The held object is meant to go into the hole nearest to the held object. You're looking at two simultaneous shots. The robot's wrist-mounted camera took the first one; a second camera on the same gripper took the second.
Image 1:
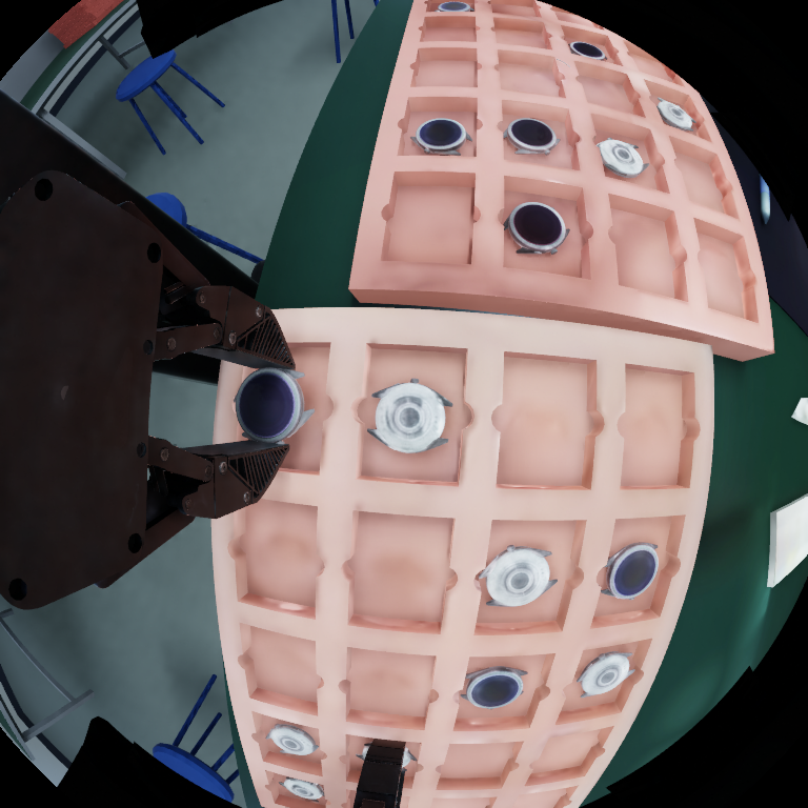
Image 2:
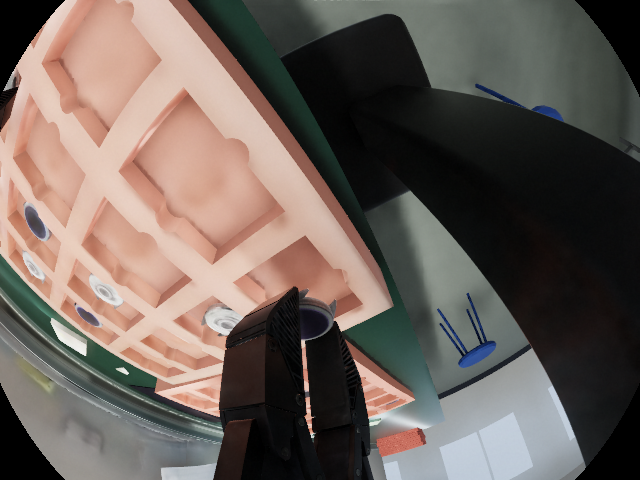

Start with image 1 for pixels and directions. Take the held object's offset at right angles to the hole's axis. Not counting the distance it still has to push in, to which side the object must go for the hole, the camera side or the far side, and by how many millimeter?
To the far side, 3 mm.
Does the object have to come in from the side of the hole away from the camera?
No
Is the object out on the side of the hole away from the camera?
No
